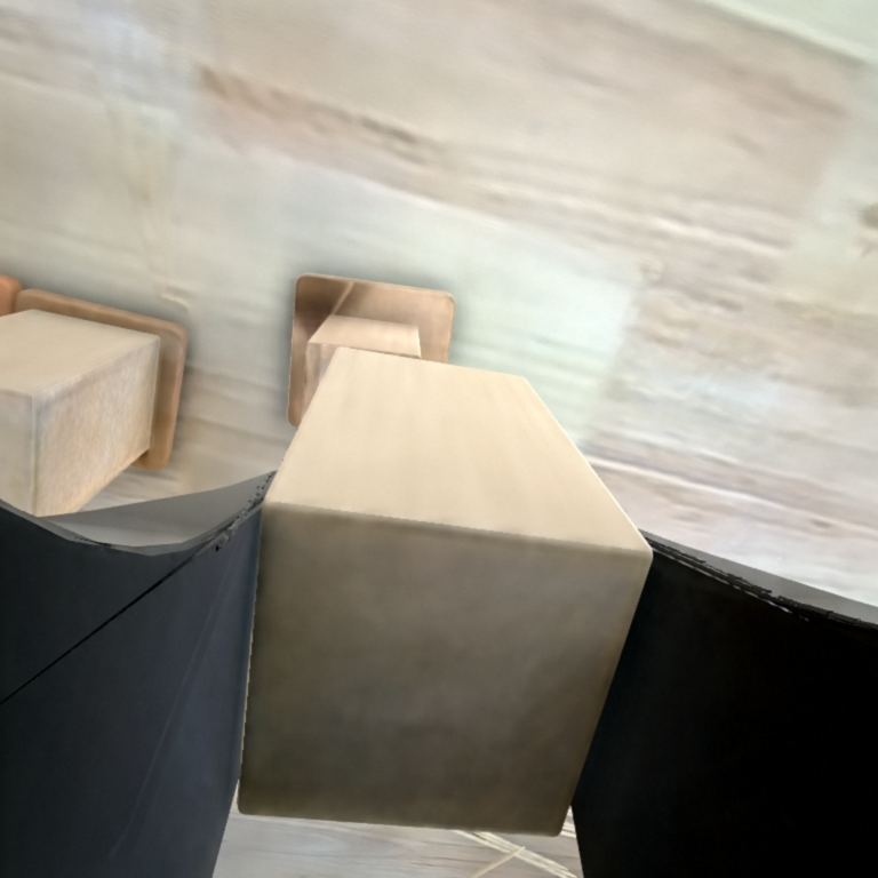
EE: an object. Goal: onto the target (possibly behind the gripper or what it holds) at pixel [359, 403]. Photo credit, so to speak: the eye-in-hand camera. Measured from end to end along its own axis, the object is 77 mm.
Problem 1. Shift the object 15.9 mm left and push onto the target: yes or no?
Yes. It's already straight, so go ahead.
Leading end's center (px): [417, 452]
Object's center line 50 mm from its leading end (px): [425, 567]
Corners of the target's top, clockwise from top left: [305, 340], [423, 355], [408, 461], [297, 448]
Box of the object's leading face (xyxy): [315, 345, 526, 546]
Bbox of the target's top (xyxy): [297, 340, 423, 461]
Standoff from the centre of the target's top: 33.6 mm
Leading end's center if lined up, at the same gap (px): [348, 443]
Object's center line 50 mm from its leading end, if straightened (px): [423, 565]
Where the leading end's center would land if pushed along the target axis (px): [415, 410]
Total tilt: 0°
